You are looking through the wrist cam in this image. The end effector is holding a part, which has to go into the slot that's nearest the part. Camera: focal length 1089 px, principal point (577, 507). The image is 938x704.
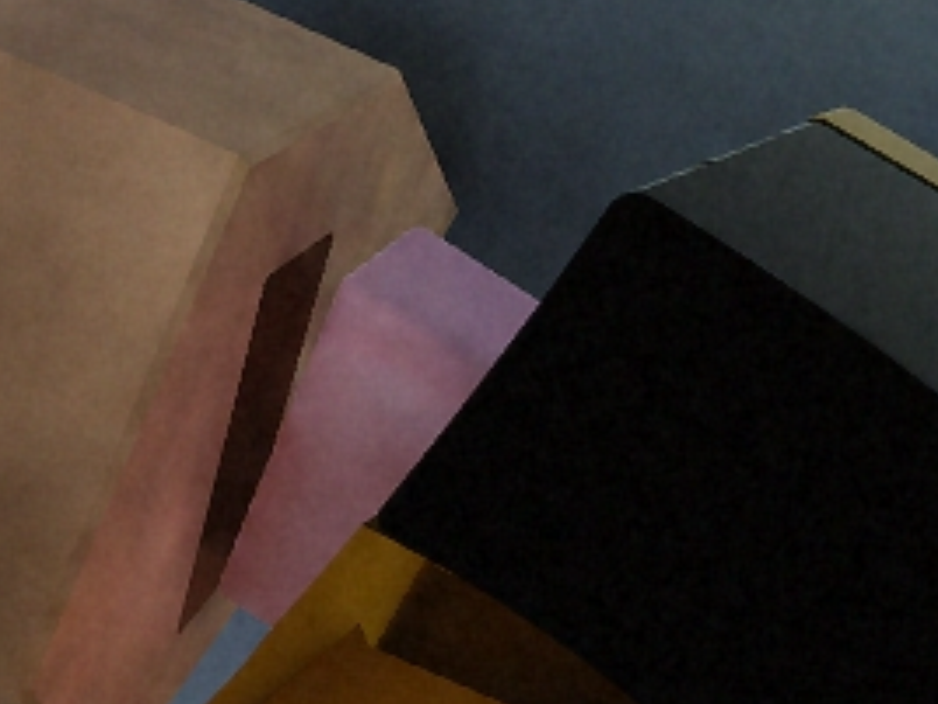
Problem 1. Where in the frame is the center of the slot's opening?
(252, 441)
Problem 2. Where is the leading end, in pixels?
(304, 416)
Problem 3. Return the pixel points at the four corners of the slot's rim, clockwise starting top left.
(265, 277), (339, 218), (242, 554), (169, 651)
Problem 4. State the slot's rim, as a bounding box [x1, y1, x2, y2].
[169, 218, 339, 651]
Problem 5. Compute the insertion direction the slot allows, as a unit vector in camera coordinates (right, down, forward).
[-0.92, -0.39, -0.08]
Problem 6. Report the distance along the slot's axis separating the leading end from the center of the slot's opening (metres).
0.0039
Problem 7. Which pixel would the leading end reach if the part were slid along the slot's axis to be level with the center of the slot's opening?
(252, 394)
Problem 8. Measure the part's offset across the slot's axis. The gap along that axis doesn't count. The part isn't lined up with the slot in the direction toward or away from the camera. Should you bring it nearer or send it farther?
Farther
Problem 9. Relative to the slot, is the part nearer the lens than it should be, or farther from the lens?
Nearer
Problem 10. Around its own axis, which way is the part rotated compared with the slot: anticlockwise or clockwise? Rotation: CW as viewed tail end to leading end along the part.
anticlockwise
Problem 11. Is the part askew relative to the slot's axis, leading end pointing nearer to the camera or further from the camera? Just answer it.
further
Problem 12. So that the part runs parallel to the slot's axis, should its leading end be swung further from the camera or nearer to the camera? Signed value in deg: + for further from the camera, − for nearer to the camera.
-2
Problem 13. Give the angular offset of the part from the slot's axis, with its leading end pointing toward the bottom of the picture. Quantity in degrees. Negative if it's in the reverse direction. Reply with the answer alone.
-10
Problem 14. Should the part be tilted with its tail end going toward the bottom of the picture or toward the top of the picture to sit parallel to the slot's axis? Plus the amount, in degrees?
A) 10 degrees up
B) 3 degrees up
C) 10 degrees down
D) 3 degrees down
A
